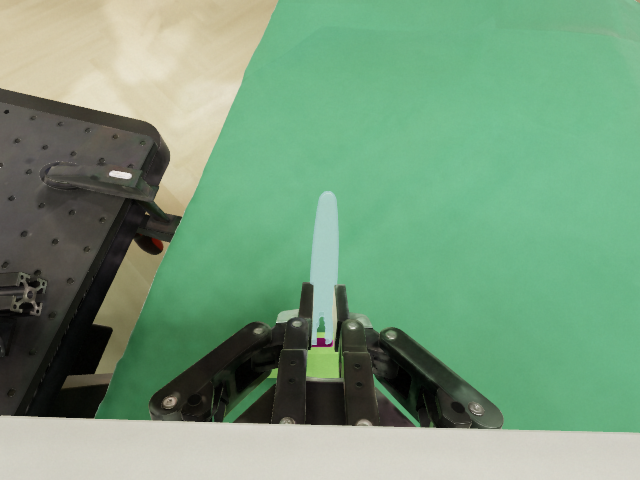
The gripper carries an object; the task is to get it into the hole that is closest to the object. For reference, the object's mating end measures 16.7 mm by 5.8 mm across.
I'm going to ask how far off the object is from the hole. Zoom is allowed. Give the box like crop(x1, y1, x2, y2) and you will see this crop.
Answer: crop(270, 270, 370, 370)
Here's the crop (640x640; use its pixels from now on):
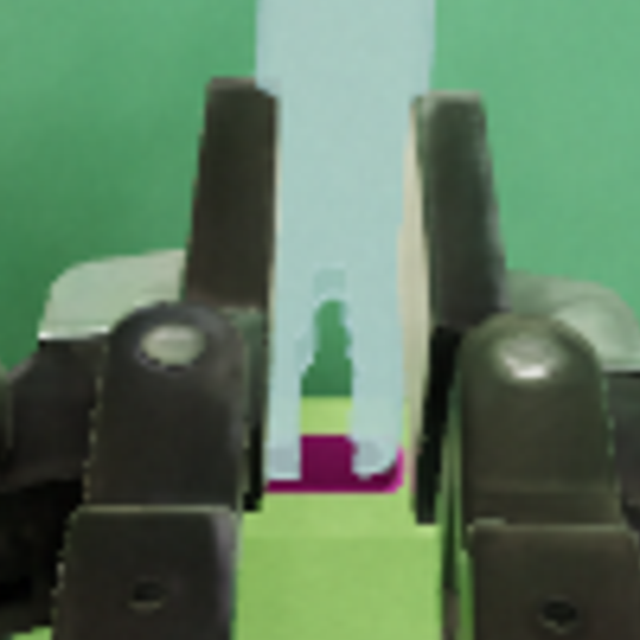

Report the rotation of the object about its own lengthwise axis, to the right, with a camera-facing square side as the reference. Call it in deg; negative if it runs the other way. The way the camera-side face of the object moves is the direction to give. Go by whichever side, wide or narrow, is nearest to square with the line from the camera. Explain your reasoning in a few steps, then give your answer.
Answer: Across its leading end, its midline runs from (251, 461) to (396, 452)
Square to the camera, that would run from (251, 452) to (397, 461)
So it's rolled about 9° to the right
Answer: 9

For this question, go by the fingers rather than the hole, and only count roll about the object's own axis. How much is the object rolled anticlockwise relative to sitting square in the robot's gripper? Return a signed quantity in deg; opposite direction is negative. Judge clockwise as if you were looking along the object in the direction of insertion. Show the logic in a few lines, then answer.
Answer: Across its leading end, its midline runs from (251, 461) to (396, 452)
Square in the fingers, that would run from (250, 454) to (397, 459)
So it's rolled about 7° anticlockwise
Answer: 7

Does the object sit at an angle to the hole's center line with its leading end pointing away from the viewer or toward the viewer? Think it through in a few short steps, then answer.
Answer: If it were straight, the object would be seen about 32° from end-on
It's seen about 41° from end-on
Its tail end leans 41 - 32 = 9° away from the viewer, so its leading end points toward the viewer
Answer: Toward

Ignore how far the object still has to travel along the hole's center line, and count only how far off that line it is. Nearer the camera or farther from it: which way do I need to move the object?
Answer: Farther from it.

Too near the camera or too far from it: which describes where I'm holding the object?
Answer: Too near the camera.
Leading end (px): (324, 456)
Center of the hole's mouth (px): (320, 463)
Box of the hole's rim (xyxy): [241, 435, 399, 491]
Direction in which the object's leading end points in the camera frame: [-0.03, 0.85, 0.52]
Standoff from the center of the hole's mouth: 11.1 mm
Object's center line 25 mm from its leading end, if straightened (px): (332, 320)
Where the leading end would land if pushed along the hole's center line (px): (320, 511)
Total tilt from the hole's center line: 9°
